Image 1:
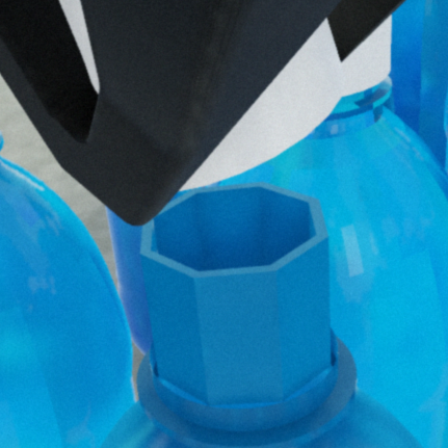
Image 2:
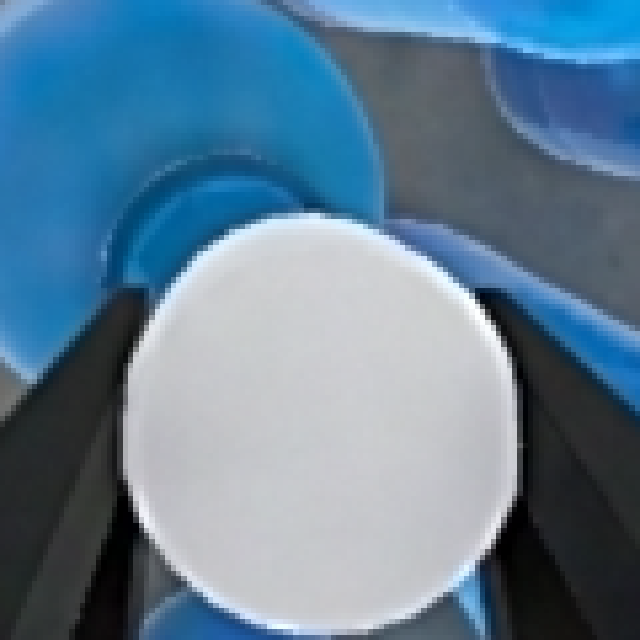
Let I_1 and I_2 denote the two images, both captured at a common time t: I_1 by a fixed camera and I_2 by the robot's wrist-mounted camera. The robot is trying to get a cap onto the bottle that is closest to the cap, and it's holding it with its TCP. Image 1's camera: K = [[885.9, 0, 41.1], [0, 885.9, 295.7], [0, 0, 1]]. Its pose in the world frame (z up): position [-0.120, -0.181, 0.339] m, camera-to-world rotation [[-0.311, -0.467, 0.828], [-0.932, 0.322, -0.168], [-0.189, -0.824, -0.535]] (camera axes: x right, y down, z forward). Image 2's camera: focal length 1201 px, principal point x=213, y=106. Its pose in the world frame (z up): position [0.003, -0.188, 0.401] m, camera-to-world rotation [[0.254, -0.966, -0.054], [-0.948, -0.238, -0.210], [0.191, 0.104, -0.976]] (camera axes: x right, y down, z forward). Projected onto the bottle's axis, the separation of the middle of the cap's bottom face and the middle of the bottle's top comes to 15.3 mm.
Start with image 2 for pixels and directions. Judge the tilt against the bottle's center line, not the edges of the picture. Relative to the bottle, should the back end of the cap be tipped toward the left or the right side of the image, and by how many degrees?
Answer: Toward the right side, 13 degrees

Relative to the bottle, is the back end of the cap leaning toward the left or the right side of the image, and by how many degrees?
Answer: Toward the left side, 13 degrees

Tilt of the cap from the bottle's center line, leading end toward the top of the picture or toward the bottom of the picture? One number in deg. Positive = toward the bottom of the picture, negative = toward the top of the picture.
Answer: 8

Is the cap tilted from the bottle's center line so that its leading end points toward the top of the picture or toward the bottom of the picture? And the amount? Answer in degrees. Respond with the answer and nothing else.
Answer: Down, 8 degrees

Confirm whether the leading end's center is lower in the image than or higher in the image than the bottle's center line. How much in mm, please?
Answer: Higher, 0.2 mm
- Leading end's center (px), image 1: x=218, y=119
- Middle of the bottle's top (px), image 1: x=230, y=226
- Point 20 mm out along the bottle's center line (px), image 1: x=218, y=82
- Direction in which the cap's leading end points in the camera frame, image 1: [0.44, 0.75, 0.49]
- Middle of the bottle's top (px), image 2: x=272, y=332
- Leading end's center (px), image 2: x=306, y=377
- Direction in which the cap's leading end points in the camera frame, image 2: [0.03, 0.04, 1.00]
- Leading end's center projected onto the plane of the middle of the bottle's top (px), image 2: x=268, y=331
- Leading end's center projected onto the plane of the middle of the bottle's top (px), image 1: x=227, y=226
